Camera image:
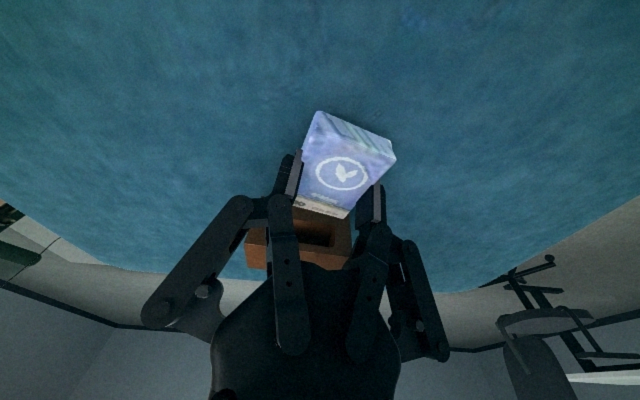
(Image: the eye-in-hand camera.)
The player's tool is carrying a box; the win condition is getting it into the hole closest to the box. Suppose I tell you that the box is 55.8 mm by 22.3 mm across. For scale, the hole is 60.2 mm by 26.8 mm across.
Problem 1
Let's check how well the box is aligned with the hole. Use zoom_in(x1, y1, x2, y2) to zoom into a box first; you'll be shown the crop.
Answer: zoom_in(210, 100, 410, 300)
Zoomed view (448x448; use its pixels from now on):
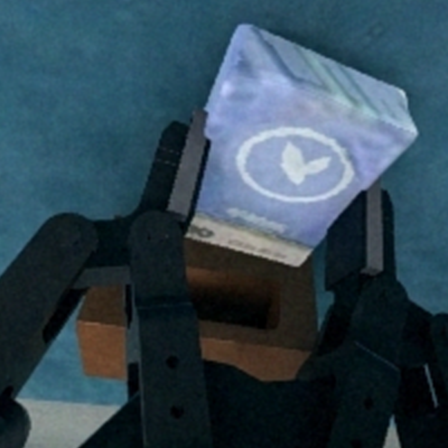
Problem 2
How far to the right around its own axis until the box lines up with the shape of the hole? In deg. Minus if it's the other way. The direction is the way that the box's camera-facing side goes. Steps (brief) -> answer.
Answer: Across its leading end, its midline runs from [170, 211] to [298, 247]
Matched to the hole, that would run from [170, 211] to [298, 246]
So it's rolled about 1° to the left
Answer: 1
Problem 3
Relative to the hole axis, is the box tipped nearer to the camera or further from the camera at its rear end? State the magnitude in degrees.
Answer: 7° nearer
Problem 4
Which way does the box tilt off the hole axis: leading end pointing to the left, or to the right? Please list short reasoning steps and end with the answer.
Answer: Leading end at [236, 230]
50 mm back along its center line: [289, 142]
If it were straight, that would be at [264, 121]
The difference has a component of 28.8 px to the right
At about 3.23 px/mm, that's 28.8 / 3.23 = 8.9 mm
Its rear end leans asin(8.9 / 50) = 10° that way, so its leading end points to the left
Answer: Left
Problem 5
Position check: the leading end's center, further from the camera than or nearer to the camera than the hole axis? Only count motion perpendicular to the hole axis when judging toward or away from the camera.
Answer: Further
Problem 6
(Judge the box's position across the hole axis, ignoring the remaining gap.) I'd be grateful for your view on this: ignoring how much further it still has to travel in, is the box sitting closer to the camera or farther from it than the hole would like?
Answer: farther
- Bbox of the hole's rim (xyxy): [144, 263, 280, 330]
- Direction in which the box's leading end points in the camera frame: [-0.34, 0.54, 0.77]
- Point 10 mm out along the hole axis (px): [216, 281]
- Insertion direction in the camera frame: [-0.19, 0.69, 0.70]
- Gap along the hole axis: 34.4 mm
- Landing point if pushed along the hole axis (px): [223, 281]
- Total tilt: 13°
